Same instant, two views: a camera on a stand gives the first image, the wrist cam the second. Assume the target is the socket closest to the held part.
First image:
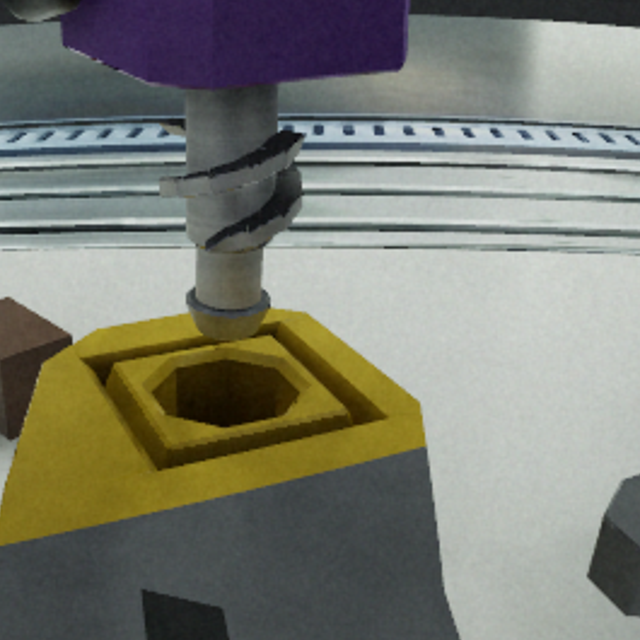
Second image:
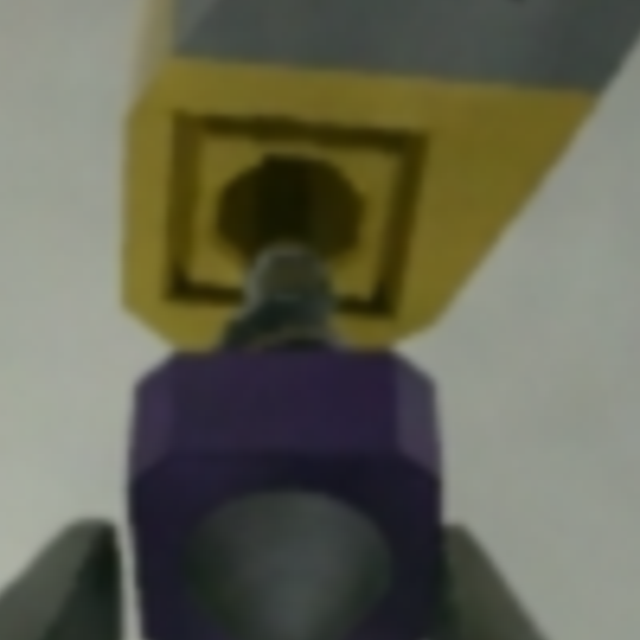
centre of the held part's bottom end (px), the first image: (227, 328)
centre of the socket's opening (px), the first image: (225, 384)
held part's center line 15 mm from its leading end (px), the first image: (231, 155)
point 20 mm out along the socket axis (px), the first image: (222, 154)
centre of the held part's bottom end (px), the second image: (287, 264)
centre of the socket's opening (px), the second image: (290, 221)
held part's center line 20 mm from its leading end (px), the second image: (286, 429)
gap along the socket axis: 5 mm
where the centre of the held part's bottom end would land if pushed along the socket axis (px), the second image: (286, 223)
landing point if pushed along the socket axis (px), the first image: (227, 382)
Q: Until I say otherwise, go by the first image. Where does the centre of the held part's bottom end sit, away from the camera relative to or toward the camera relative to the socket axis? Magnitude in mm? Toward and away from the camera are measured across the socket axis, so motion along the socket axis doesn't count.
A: 0 mm
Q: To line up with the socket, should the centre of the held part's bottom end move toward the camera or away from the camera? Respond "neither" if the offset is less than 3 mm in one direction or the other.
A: neither
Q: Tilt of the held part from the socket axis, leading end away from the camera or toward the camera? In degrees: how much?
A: 3.1° away
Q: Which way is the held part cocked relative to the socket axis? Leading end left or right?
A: left
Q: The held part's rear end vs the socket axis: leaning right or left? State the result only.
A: right
